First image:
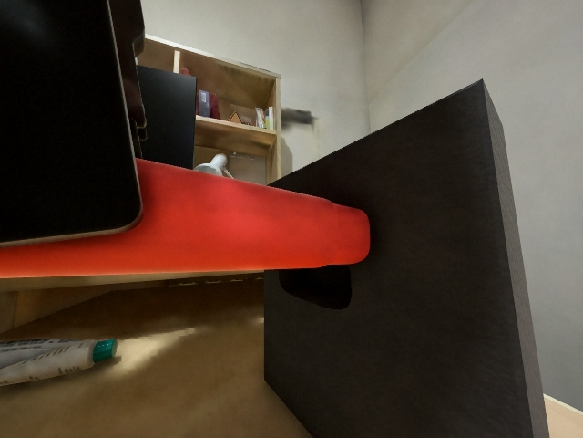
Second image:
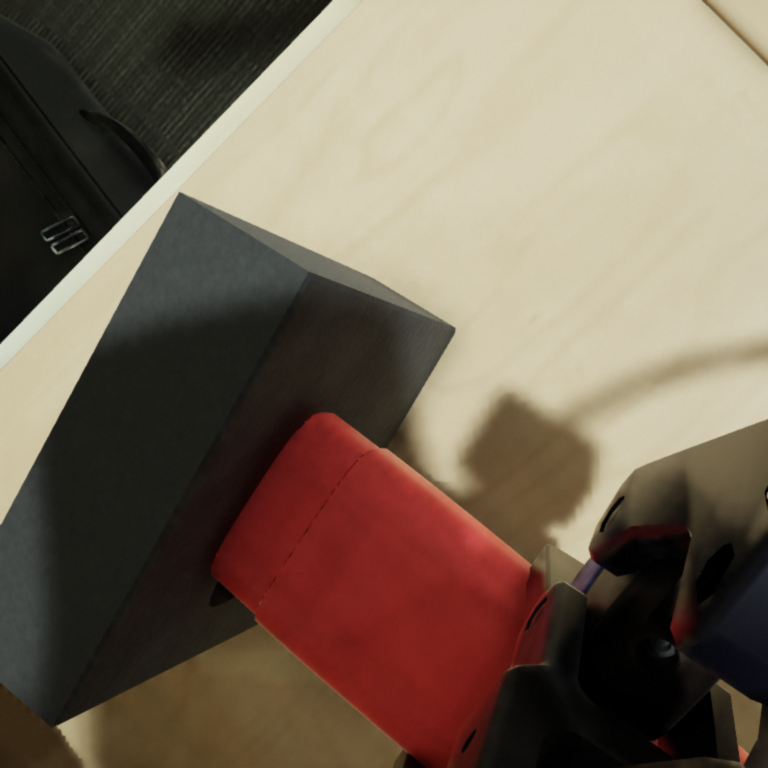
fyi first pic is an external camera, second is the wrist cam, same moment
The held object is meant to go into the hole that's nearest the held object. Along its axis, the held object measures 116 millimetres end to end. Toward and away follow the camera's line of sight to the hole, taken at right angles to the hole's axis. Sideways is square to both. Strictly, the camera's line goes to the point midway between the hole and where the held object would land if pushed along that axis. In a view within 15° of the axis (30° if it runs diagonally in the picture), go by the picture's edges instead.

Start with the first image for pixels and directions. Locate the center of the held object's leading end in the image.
(321, 236)
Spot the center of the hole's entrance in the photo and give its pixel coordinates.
(306, 275)
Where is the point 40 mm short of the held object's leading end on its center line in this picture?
(201, 227)
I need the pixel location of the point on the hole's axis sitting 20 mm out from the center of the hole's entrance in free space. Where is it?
(263, 282)
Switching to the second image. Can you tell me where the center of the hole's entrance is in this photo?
(267, 524)
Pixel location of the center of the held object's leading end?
(272, 492)
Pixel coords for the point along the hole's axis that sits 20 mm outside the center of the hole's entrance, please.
(339, 576)
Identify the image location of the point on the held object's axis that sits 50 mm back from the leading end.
(466, 656)
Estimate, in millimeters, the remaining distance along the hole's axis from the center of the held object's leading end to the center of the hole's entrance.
2.6 mm
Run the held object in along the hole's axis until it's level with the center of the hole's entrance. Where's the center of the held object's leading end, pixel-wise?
(262, 485)
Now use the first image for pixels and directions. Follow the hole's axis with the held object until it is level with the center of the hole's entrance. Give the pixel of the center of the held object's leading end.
(326, 236)
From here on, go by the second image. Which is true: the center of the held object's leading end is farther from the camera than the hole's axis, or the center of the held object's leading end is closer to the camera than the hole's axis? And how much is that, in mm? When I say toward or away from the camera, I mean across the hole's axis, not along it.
closer, 18.4 mm
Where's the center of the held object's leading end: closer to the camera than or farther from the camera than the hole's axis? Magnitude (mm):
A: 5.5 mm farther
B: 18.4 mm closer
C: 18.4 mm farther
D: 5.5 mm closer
B
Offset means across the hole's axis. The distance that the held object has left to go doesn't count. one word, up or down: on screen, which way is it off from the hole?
up
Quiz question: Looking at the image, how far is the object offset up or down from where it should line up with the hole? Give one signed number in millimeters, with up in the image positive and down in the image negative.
+5.9 mm
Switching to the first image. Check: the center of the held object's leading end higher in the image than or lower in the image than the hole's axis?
higher
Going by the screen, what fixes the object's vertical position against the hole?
Bring it lower
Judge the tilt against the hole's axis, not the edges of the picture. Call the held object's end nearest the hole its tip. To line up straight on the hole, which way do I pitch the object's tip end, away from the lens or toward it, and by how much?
Away from the lens, 2.9°
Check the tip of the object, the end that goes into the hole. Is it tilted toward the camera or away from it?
Toward the camera
